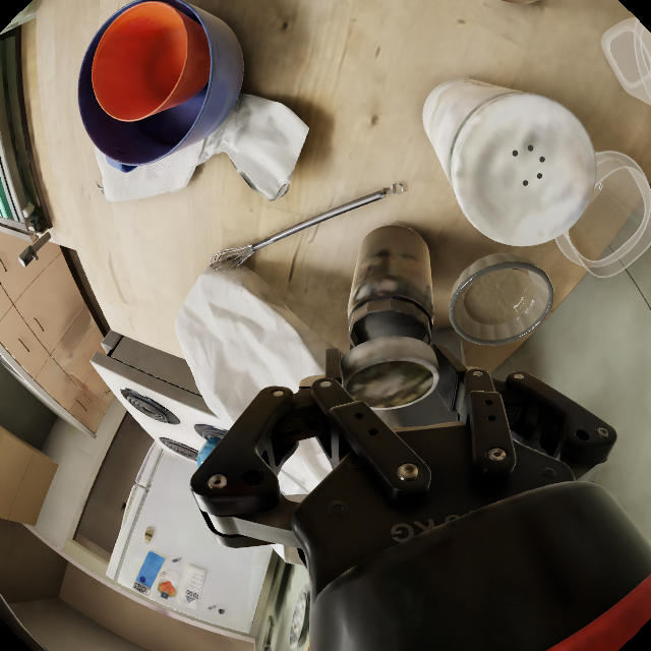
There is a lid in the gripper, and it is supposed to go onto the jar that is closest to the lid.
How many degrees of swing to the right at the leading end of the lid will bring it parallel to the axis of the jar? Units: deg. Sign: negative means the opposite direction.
11
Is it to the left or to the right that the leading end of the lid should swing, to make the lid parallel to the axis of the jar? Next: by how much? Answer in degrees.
right, 11°
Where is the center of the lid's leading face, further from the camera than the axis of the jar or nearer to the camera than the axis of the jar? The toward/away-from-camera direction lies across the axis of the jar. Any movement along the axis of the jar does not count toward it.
further
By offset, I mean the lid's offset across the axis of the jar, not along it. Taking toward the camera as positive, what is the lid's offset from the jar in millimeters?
-1.9 mm
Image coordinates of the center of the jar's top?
(389,338)
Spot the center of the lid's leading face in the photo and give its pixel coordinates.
(387,368)
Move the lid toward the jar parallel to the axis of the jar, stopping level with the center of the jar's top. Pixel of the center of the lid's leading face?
(389,340)
